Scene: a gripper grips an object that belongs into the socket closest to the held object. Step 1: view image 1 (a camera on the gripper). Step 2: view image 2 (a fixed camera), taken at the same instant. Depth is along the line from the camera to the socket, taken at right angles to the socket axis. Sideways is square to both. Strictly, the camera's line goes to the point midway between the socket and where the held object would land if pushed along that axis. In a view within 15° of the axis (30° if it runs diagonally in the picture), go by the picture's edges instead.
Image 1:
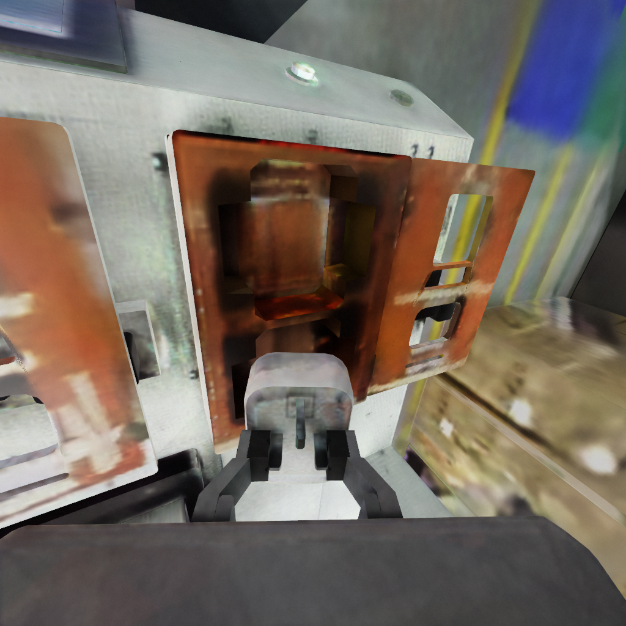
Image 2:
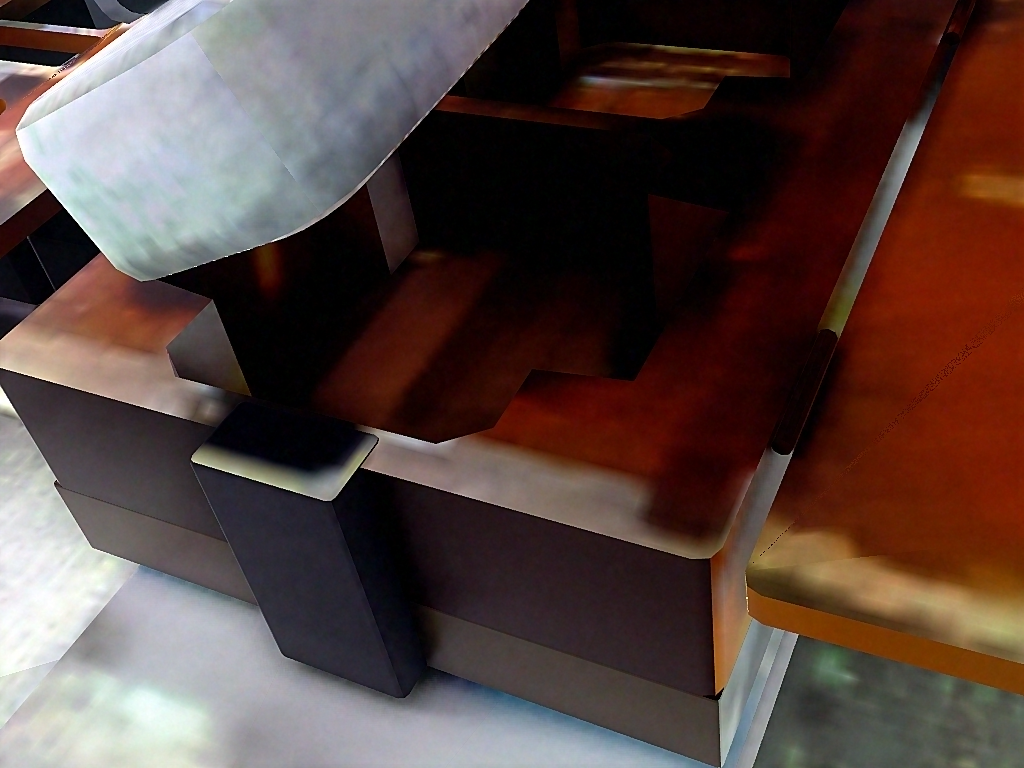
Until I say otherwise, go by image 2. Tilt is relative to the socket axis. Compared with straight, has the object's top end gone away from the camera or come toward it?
Away
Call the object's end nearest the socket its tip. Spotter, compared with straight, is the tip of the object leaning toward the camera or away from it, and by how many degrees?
Toward the camera, 15°
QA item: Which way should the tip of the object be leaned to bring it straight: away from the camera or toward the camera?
The tip should be leaned 15° away from the camera.
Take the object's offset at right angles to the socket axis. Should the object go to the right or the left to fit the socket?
It should go to the right.
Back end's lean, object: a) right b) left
b
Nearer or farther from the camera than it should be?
farther
